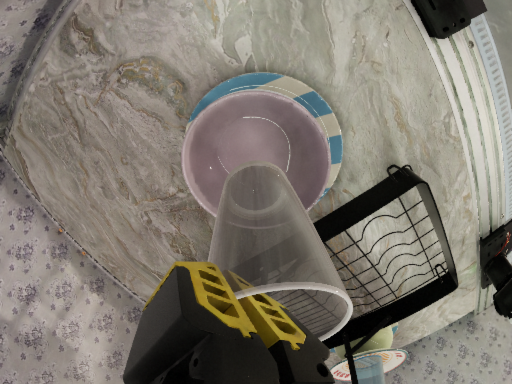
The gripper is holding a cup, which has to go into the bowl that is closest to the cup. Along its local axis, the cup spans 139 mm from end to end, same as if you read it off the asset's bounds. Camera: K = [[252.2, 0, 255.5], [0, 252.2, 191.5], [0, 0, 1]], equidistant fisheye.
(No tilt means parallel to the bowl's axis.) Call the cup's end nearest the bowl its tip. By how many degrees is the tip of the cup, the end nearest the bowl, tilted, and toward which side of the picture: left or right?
9° to the left
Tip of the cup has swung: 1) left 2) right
1
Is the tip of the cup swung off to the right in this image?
No.
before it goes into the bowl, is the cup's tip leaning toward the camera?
yes
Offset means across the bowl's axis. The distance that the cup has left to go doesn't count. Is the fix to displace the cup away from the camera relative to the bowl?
No
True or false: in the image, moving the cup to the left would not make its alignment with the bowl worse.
True
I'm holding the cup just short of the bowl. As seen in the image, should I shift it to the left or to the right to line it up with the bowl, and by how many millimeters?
To the left, 4.6 mm
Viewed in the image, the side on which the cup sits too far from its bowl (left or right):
Right
